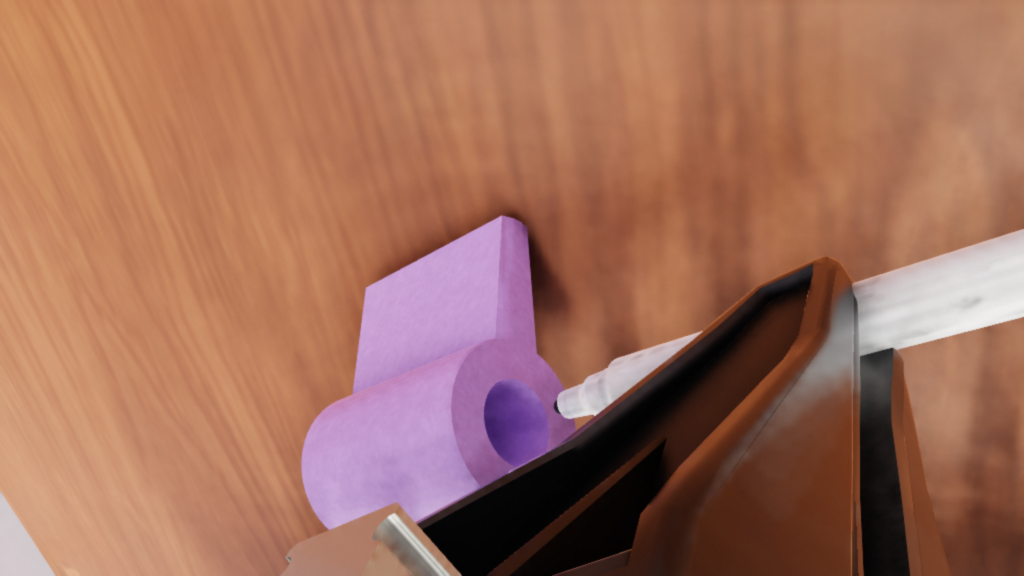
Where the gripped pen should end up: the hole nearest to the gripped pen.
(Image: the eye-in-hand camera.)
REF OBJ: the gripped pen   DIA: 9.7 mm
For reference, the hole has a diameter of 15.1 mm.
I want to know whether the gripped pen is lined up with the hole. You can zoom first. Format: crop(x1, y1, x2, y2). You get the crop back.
crop(440, 340, 660, 560)
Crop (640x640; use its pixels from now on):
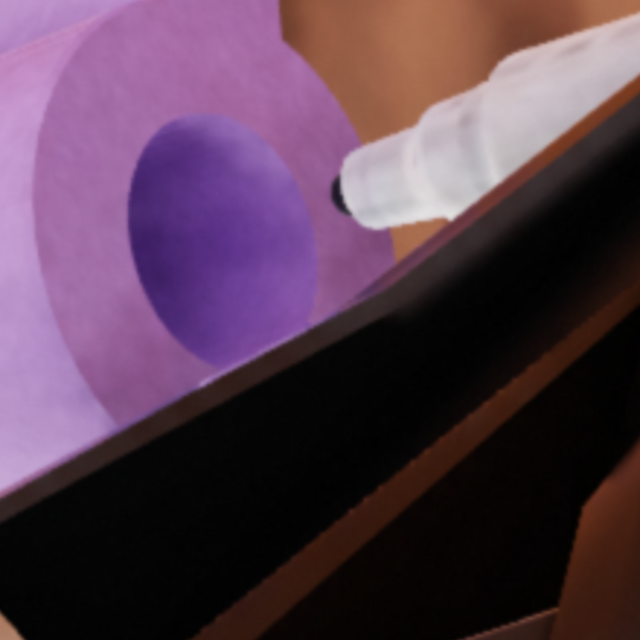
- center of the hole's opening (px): x=225, y=240
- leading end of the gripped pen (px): x=337, y=197
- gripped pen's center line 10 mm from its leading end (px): x=467, y=160
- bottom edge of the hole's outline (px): x=264, y=368
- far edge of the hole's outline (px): x=309, y=214
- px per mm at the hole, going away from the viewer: 12.0
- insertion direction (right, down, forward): [-0.69, 0.31, 0.66]
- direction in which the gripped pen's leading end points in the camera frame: [-0.69, 0.29, 0.66]
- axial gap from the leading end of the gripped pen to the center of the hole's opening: 5 mm
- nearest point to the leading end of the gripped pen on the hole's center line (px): x=282, y=222
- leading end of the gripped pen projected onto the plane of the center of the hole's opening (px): x=280, y=215
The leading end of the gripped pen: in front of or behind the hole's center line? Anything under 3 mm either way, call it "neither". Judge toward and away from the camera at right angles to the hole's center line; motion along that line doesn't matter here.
behind
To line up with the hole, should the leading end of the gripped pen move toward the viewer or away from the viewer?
toward
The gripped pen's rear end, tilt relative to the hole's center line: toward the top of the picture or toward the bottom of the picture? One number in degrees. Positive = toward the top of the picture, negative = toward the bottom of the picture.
-1
